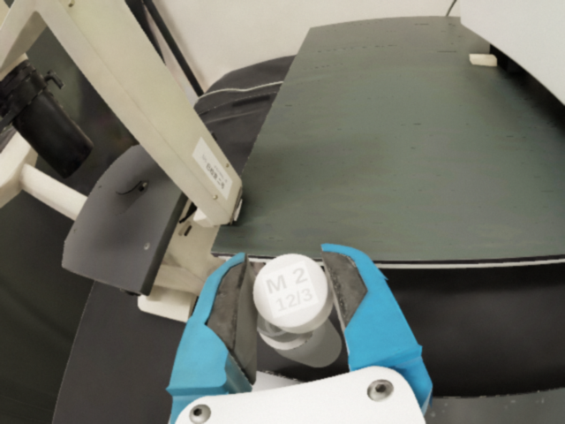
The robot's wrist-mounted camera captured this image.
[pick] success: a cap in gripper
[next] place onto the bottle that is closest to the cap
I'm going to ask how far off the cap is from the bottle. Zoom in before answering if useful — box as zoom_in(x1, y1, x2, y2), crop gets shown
zoom_in(210, 220, 380, 390)
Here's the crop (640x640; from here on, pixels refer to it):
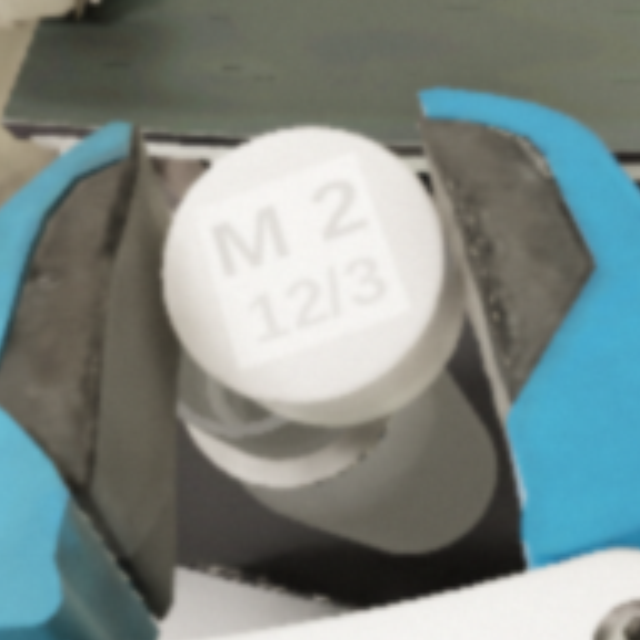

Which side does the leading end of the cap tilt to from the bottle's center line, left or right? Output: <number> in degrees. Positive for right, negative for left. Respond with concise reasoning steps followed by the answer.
Leading end at (335, 298)
20 mm back along its center line: (309, 271)
If it were straight, that would be at (300, 256)
The difference has a component of 8.4 px right
At about 6.85 px/mm, that's 8.4 / 6.85 = 1.2 mm
Its back end leans asin(1.2 / 20) = 3° that way, so its leading end points left
So: -3

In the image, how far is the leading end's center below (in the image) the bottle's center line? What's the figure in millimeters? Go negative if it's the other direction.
-2.5

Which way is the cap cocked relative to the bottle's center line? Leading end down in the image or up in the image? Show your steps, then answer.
Leading end at (335, 298)
20 mm back along its center line: (309, 271)
If it were straight, that would be at (300, 256)
The difference has a component of 15.7 px down in the image
At about 6.49 px/mm, that's 15.7 / 6.49 = 2.4 mm
Its back end leans asin(2.4 / 20) = 7° that way, so its leading end points up in the image
So: up

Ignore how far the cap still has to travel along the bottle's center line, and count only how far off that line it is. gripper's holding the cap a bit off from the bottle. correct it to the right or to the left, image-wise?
to the left

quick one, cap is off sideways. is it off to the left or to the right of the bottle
to the right
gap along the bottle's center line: 8.1 mm
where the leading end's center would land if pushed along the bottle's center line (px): (347, 313)
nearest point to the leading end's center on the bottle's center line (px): (224, 323)
